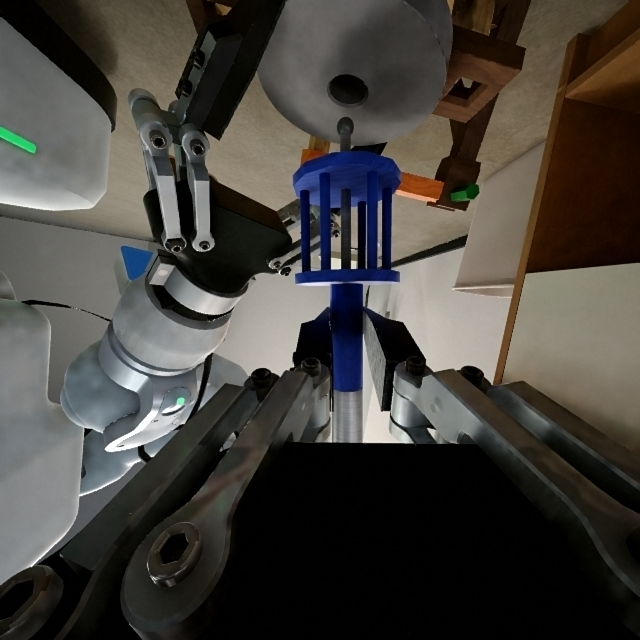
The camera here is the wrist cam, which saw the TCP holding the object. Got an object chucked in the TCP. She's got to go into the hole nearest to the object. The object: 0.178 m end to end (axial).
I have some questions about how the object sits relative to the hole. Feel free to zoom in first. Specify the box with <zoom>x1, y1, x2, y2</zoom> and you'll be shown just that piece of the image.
<zoom>250, 30, 420, 200</zoom>
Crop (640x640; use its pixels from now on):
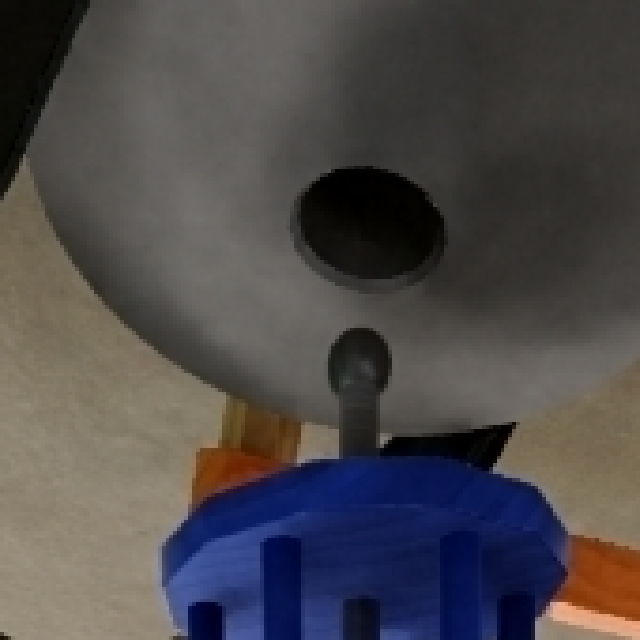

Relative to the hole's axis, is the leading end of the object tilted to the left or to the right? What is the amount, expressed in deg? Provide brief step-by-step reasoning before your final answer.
Leading end at [358, 332]
20 mm back along its center line: [359, 504]
If it were straight, that would be at [331, 501]
The difference has a component of 27.8 px to the right
At about 8.01 px/mm, that's 27.8 / 8.01 = 3.5 mm
Its rear end leans asin(3.5 / 20) = 10° that way, so its leading end points to the left
Answer: 10° left

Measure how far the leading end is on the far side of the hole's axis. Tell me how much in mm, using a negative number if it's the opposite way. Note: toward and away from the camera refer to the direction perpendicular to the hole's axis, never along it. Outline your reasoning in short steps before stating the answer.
Leading end at [358, 332], hole at [367, 234]
Gap along the axis ≈ 8.2 mm
Pushed straight in, it lands at [369, 262]
Its miss has a component of 26.7 px further from the camera
Scale that way ≈ 6.46 px/mm
Offset = 26.7 / 6.46 = 4.1 mm
Answer: +4.1

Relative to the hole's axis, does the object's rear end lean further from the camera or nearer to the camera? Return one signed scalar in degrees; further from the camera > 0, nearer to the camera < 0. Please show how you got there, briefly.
If it were straight, the object would be seen about 57° from end-on
It's seen about 58° from end-on
Its rear end leans 58 - 57 = 1° further from the camera, so its leading end points nearer to the camera
Answer: +1

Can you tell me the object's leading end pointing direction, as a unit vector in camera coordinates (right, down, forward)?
[-0.02, -1.00, -0.10]

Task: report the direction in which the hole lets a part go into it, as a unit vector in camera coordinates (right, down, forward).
[0.16, -0.98, -0.09]

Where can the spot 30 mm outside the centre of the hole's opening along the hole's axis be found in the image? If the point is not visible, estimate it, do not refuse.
[325, 498]

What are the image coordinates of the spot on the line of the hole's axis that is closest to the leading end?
[355, 307]
